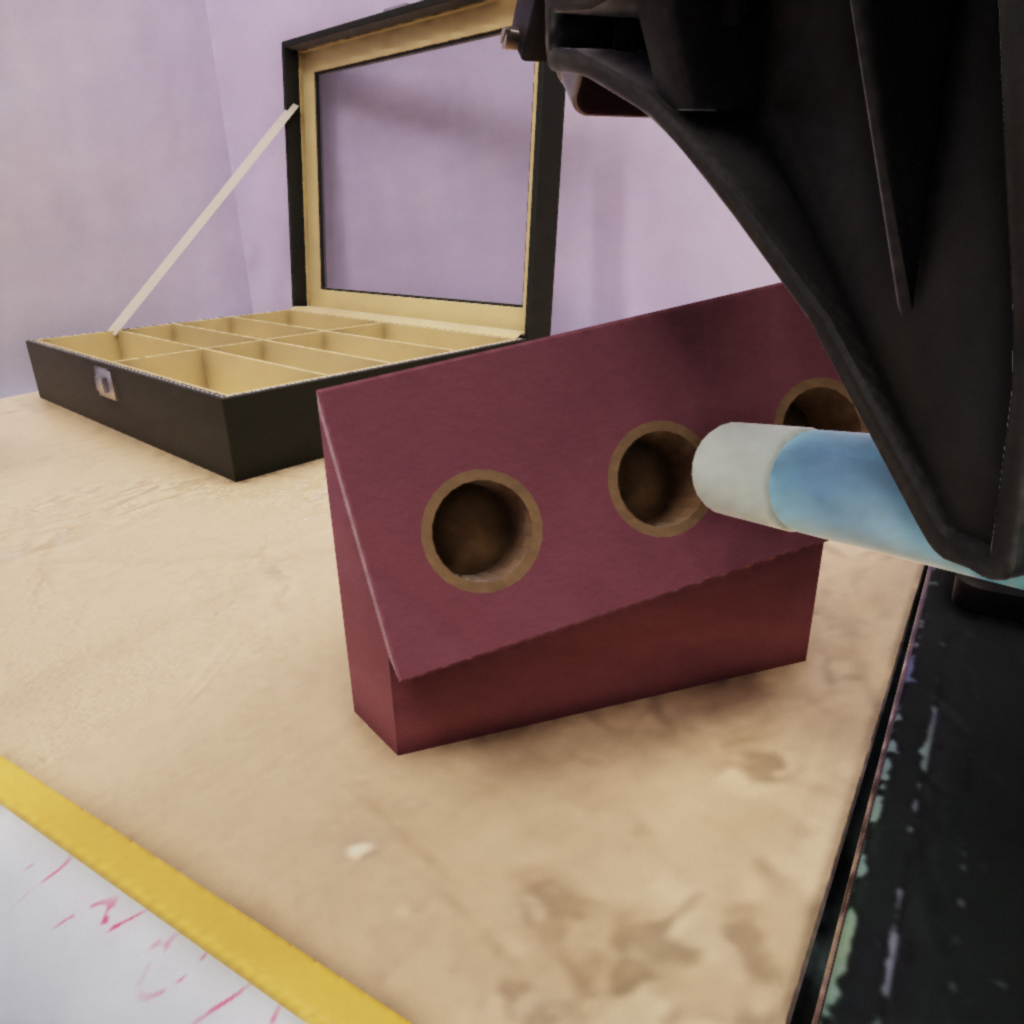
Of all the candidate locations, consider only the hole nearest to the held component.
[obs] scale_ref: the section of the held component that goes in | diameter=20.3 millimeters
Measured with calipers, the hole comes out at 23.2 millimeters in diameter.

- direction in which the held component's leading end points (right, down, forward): [-0.36, -0.16, 0.92]
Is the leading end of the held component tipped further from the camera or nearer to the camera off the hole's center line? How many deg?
nearer, 6°
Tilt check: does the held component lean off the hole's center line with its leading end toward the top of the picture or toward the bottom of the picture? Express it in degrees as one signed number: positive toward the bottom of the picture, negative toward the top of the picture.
-10
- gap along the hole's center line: 17.7 mm
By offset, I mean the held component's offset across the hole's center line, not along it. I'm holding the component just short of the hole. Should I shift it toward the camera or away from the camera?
I should shift it toward the camera.
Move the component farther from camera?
No
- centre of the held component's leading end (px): [726, 467]
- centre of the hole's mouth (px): [662, 478]
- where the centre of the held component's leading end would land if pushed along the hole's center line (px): [689, 472]
